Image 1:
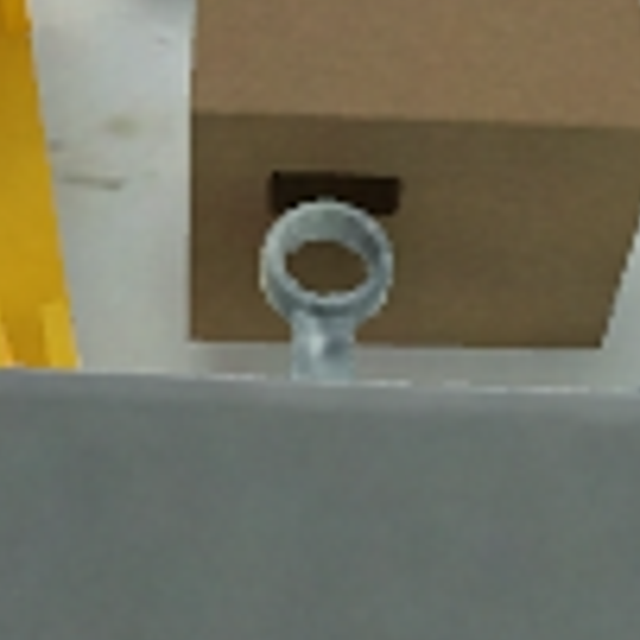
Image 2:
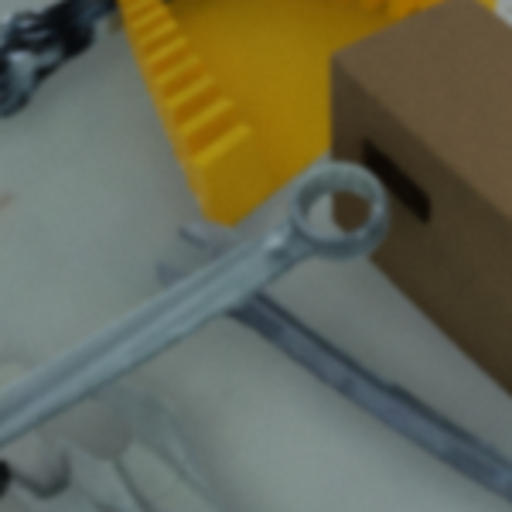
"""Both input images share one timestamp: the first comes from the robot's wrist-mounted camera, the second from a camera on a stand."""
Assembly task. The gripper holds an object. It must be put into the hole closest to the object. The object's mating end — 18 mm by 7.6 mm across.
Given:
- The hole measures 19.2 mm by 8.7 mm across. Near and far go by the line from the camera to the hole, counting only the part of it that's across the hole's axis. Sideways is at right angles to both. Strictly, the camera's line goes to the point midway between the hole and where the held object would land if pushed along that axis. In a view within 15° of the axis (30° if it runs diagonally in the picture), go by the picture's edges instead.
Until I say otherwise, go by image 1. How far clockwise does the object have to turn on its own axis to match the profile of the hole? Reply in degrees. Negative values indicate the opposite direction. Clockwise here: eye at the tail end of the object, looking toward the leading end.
-0.7
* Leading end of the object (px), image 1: (328, 211)
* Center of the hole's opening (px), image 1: (333, 194)
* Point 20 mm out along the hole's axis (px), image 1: (336, 306)
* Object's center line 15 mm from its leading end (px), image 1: (324, 304)
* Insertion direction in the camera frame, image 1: [-0.04, -0.79, 0.62]
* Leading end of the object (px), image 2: (379, 186)
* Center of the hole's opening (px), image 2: (394, 180)
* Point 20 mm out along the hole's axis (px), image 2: (306, 233)
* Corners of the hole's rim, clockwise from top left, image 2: (362, 133), (431, 198), (428, 227), (362, 163)
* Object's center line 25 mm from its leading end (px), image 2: (264, 259)
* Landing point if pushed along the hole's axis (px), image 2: (392, 178)
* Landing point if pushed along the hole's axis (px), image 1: (328, 195)
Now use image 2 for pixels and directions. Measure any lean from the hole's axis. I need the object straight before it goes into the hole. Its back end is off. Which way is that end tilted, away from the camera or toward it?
Away from the camera.
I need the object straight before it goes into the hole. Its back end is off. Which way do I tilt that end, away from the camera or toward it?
Toward the camera.
